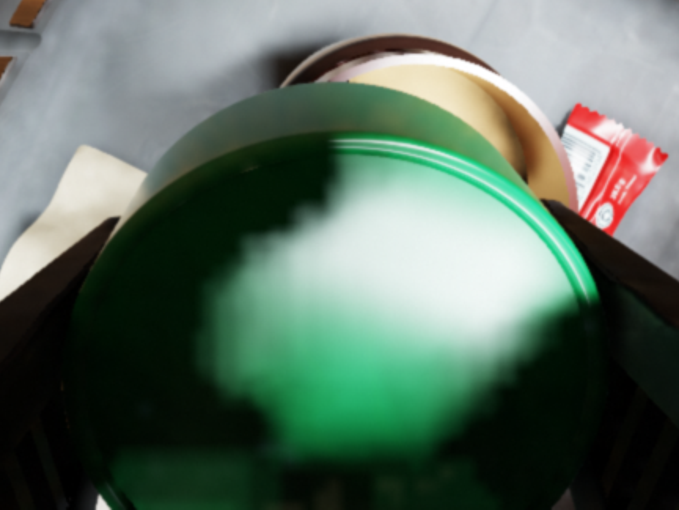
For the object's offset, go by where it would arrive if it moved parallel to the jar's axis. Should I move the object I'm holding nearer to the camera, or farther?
I should move it nearer.
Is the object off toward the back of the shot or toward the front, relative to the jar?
Toward the back
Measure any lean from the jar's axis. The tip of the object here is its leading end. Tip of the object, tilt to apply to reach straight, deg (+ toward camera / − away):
-10°
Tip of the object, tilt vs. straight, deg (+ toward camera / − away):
10°
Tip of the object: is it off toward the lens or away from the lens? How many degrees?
Toward the lens, 10°
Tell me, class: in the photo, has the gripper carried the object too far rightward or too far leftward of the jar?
It has carried it too far leftward.
